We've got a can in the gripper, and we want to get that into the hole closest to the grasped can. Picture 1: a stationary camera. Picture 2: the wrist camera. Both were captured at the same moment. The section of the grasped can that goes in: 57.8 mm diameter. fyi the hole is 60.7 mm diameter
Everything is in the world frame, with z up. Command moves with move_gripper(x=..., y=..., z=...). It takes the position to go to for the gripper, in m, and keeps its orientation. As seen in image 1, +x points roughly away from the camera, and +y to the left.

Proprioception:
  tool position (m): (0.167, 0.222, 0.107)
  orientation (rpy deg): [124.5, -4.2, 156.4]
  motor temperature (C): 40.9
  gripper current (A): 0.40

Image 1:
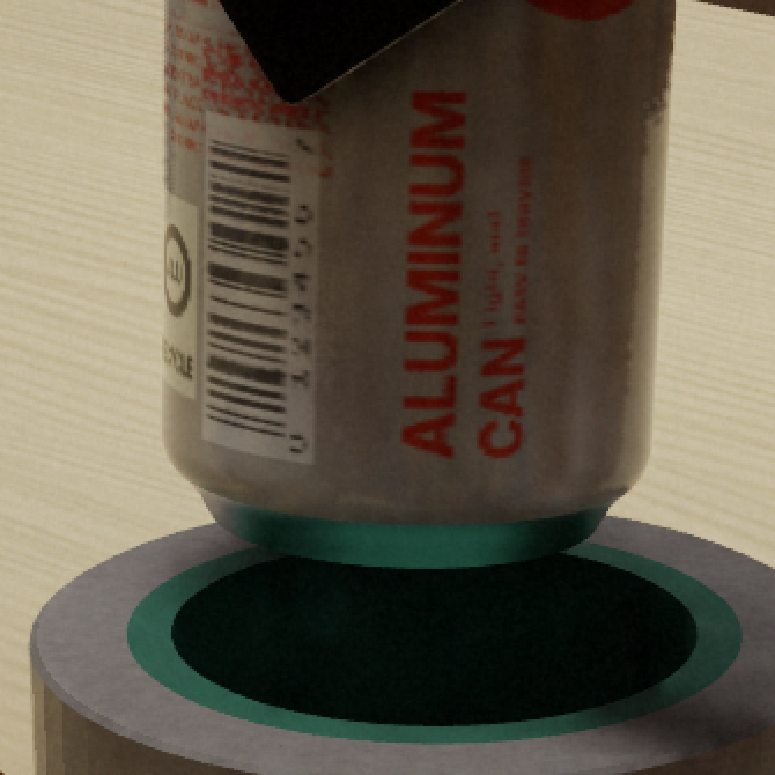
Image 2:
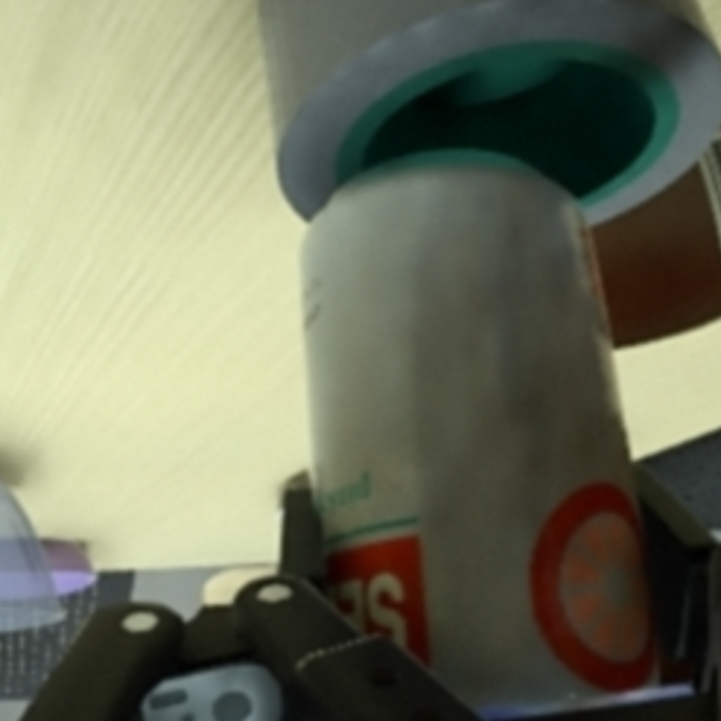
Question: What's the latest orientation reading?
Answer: [124.5, -4.2, 156.4]
